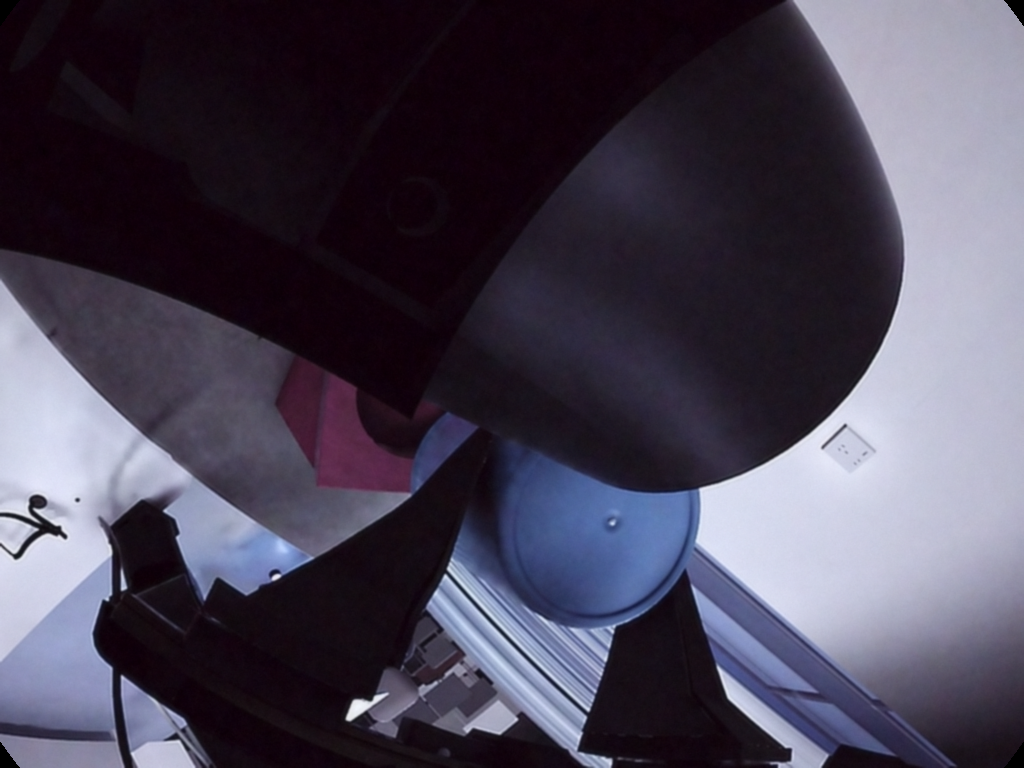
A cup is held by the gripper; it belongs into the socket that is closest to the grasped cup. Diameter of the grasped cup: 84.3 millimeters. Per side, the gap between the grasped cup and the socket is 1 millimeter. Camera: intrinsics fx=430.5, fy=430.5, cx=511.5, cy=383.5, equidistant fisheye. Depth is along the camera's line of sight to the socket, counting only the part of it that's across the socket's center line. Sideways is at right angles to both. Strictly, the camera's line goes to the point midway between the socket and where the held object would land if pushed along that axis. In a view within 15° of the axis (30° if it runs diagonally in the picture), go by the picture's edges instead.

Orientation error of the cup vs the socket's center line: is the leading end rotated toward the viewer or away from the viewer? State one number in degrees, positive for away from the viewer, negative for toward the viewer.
16

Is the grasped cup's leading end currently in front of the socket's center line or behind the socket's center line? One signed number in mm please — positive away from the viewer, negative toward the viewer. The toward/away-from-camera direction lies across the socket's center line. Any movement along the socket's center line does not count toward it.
22.0

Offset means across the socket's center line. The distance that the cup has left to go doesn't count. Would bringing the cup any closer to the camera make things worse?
No

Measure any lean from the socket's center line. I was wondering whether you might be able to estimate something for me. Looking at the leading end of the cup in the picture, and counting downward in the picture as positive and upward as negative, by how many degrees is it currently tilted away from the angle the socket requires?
+5°

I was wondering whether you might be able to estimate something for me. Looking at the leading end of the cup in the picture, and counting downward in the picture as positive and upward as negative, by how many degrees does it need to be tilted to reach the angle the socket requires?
-5°
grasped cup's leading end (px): [500, 484]
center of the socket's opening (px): [418, 397]
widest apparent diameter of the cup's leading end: 174 px
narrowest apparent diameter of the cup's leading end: 169 px
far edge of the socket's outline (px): [469, 423]
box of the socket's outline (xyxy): [356, 333, 476, 458]
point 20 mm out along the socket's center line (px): [427, 400]
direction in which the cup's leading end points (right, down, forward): [-0.27, 0.14, 0.95]
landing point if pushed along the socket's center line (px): [430, 441]
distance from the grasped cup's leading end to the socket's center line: 32.5 mm
